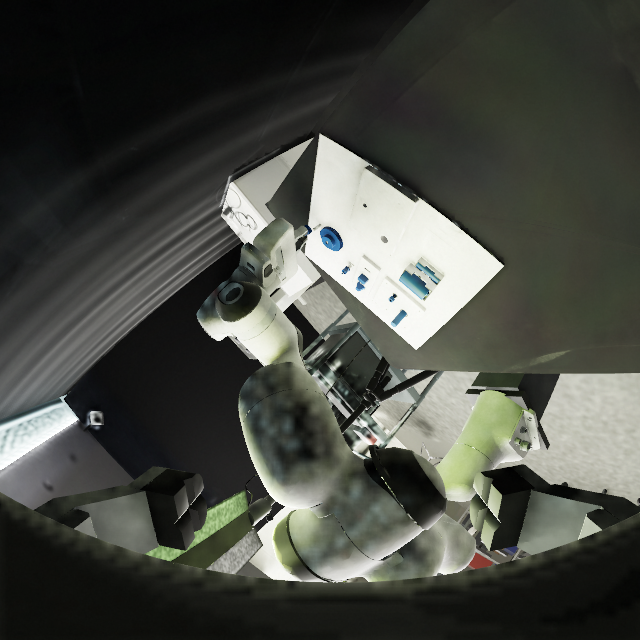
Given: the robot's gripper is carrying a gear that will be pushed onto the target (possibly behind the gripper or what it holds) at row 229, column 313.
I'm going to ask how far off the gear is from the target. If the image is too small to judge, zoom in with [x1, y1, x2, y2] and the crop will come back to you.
[250, 180, 350, 280]
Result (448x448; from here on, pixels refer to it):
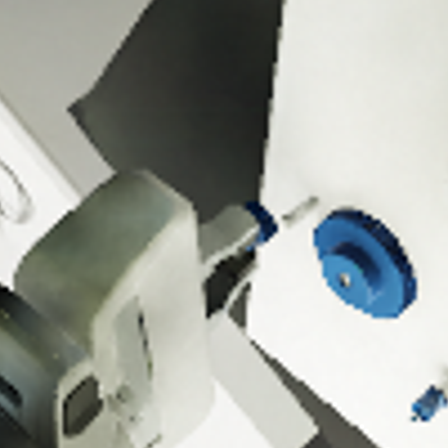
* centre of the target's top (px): (285, 223)
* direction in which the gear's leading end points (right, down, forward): [0.68, -0.70, 0.23]

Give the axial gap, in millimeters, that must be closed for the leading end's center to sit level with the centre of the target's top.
Unclear at this size: roughly 0 to 27 mm. A closer look would help.
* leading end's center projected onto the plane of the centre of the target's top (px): (276, 207)

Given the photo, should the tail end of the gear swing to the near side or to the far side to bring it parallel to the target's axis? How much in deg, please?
Can't tell exactly from this view: probably between 23° to the near side and 6° to the far side. A closer look or another angle would help.

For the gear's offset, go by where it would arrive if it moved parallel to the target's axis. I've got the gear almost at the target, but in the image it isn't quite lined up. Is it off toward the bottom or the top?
top

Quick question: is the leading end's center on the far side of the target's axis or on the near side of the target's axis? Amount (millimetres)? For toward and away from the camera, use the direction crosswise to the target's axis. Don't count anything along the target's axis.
Hard to tell from this view: probably between 11 mm to the near side and 7 mm to the far side. A closer look or another angle would help.

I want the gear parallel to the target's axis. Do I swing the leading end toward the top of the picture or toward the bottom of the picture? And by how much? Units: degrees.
Can't tell exactly from this view: probably between 3° up and 26° down. I'd look again from closer, or from another side.
